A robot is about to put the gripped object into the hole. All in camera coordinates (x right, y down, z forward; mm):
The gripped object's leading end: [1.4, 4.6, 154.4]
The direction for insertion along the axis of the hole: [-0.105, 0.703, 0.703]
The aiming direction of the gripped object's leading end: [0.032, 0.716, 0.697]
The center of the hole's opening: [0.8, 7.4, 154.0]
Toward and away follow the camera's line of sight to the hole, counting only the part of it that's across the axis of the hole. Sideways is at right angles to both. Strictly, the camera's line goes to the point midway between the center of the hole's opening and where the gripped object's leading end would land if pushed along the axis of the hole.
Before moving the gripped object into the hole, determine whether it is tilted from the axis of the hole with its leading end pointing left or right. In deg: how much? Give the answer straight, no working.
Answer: right, 8 degrees
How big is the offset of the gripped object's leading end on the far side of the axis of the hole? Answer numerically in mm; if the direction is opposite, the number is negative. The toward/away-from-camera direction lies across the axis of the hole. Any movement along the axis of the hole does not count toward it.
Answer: 2
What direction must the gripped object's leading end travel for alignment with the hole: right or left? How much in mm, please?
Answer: 0 mm
